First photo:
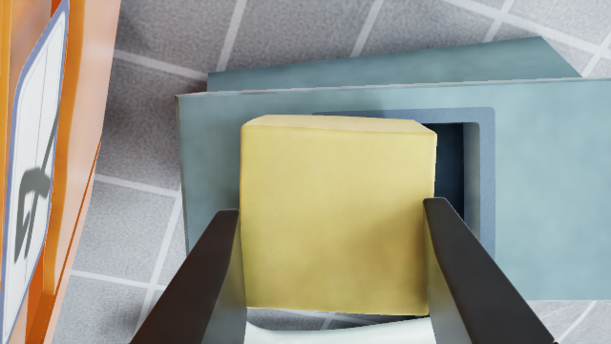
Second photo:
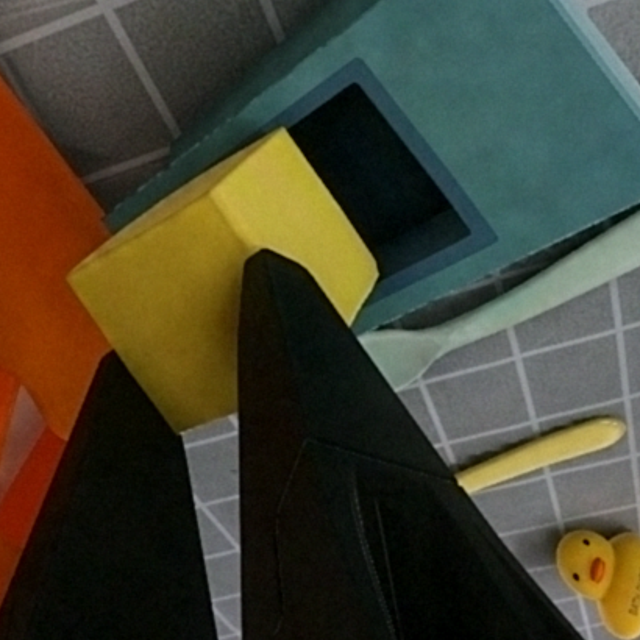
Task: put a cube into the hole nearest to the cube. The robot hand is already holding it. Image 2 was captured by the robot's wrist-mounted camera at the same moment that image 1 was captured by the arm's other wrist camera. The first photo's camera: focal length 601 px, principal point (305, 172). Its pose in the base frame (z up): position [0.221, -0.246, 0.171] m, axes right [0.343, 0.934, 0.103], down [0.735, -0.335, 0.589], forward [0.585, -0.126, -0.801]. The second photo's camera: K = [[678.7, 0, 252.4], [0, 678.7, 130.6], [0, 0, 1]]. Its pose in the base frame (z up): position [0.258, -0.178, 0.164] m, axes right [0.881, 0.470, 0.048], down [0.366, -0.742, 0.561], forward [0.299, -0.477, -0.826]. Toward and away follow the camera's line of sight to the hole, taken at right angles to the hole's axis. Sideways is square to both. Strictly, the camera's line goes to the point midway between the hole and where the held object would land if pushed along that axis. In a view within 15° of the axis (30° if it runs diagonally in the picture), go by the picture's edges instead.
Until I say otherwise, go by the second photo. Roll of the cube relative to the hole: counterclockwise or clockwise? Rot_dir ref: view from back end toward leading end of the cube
Clockwise

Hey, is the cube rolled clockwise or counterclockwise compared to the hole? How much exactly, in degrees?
4° clockwise

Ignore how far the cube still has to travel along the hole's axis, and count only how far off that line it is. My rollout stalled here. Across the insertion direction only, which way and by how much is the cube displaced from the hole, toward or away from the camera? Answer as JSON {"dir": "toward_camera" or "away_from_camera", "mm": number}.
{"dir": "away_from_camera", "mm": 14.0}

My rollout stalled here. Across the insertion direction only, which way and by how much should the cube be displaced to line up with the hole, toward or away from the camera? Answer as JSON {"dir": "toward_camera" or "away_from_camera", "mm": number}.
{"dir": "toward_camera", "mm": 14.0}

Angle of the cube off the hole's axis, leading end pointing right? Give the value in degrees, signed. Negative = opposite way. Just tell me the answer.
-1

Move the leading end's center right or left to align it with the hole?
Right

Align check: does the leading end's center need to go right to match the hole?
Yes

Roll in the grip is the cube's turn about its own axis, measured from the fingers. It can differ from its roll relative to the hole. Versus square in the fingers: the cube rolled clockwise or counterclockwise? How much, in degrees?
6° clockwise
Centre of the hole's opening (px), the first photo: (403, 198)
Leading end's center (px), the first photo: (336, 188)
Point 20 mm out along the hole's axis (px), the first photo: (411, 218)
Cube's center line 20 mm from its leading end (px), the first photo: (335, 208)
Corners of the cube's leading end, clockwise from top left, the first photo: (264, 112), (416, 118), (407, 262), (261, 255)
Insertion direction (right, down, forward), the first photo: [0.08, -0.16, 0.98]
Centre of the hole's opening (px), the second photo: (340, 202)
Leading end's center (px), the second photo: (265, 232)
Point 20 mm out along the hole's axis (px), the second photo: (308, 249)
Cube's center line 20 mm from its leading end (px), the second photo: (226, 283)
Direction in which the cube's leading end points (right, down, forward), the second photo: [0.37, -0.32, 0.87]
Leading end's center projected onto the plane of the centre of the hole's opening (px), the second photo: (272, 224)
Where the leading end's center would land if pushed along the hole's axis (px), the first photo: (337, 185)
